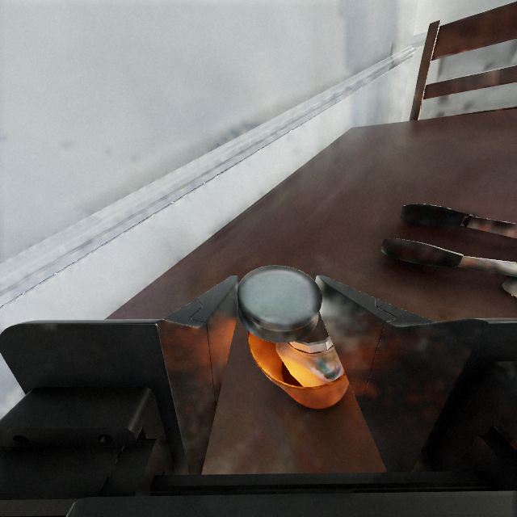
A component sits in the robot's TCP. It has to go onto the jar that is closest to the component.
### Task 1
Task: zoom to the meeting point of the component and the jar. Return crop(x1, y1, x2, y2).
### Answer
crop(180, 210, 390, 420)
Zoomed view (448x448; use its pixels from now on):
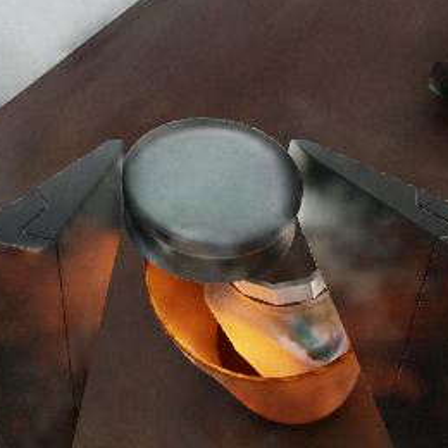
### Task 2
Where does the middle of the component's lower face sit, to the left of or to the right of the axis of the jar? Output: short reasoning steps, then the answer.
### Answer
Bottom at (207, 207), jar at (273, 224)
Gap along the axis ≈ 17.9 mm
Pushed straight on, it lands at (221, 244)
Its miss has a component of 55.9 px to the left
Scale that way ≈ 3.67 px/mm
Offset = 55.9 / 3.67 = 15.2 mm
Answer: Left
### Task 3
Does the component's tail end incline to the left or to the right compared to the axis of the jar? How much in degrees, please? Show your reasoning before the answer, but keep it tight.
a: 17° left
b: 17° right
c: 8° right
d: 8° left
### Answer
Bottom at (207, 207)
10 mm back along its center line: (210, 178)
If it were straight, that would be at (198, 183)
The difference has a component of 12.6 px to the right
At about 4.28 px/mm, that's 12.6 / 4.28 = 2.9 mm
Its tail end leans asin(2.9 / 10) = 17° that way, so its bottom points to the left
Answer: b
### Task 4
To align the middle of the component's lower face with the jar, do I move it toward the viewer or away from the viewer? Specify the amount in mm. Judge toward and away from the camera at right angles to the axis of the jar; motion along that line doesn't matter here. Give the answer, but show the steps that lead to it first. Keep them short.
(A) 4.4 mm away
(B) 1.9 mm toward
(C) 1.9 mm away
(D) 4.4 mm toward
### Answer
Bottom at (207, 207), jar at (273, 224)
Gap along the axis ≈ 17.9 mm
Pushed straight on, it lands at (221, 244)
Its miss has a component of 6.2 px toward the viewer
Scale that way ≈ 3.31 px/mm
Offset = 6.2 / 3.31 = 1.9 mm
Answer: C
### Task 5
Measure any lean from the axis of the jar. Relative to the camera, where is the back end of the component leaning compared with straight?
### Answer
Away from the camera
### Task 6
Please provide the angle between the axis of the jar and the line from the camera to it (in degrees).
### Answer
32
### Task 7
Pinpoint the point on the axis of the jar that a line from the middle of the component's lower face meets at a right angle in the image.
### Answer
(265, 185)
